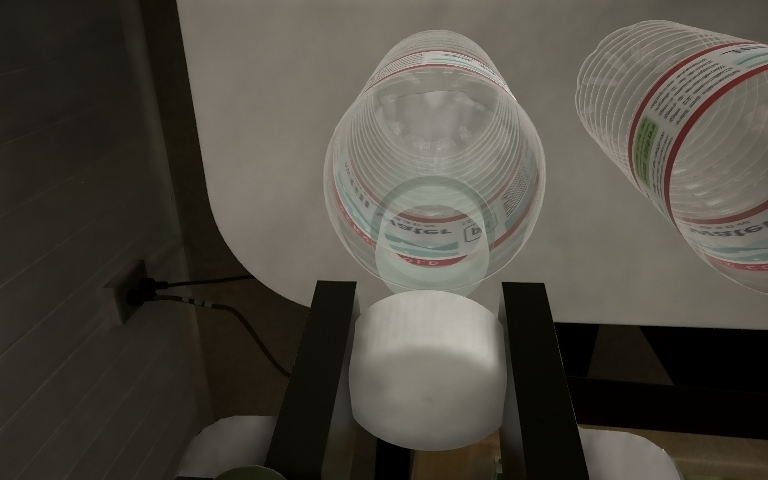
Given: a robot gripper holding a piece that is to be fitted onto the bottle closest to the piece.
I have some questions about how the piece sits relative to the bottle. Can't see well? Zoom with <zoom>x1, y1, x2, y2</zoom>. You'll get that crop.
<zoom>160, 50, 590, 480</zoom>
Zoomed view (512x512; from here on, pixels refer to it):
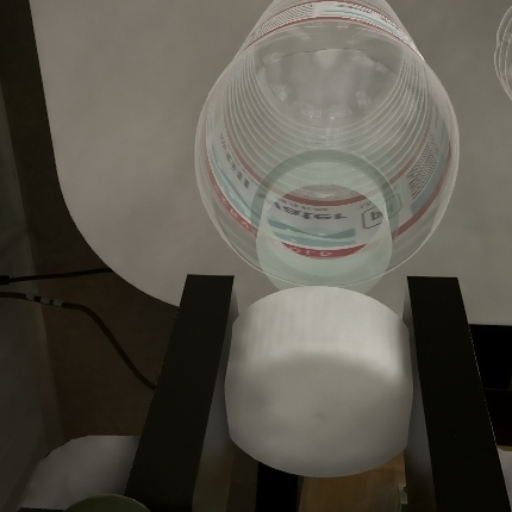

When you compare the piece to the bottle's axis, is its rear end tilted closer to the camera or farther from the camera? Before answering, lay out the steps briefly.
Leading end at (319, 357)
10 mm back along its center line: (317, 413)
If it were straight, that would be at (317, 403)
The difference has a component of 10.9 px farther from the camera
At about 5.95 px/mm, that's 10.9 / 5.95 = 1.8 mm
Its rear end leans asin(1.8 / 10) = 10° that way, so its leading end points closer to the camera
Answer: farther

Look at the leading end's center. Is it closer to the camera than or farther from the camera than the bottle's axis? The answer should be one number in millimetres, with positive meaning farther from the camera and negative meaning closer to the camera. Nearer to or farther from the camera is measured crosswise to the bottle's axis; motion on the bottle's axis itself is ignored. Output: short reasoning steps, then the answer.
Leading end at (319, 357), bottle at (324, 221)
Gap along the axis ≈ 36.5 mm
Pushed straight on, it lands at (323, 245)
Its miss has a component of 24.3 px farther from the camera
Scale that way ≈ 4.67 px/mm
Offset = 24.3 / 4.67 = 5.2 mm
Answer: 5.2

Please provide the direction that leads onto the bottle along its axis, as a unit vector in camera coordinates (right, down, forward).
[0.09, -0.42, 0.90]

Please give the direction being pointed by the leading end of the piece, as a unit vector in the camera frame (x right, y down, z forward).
[0.08, -0.58, 0.81]
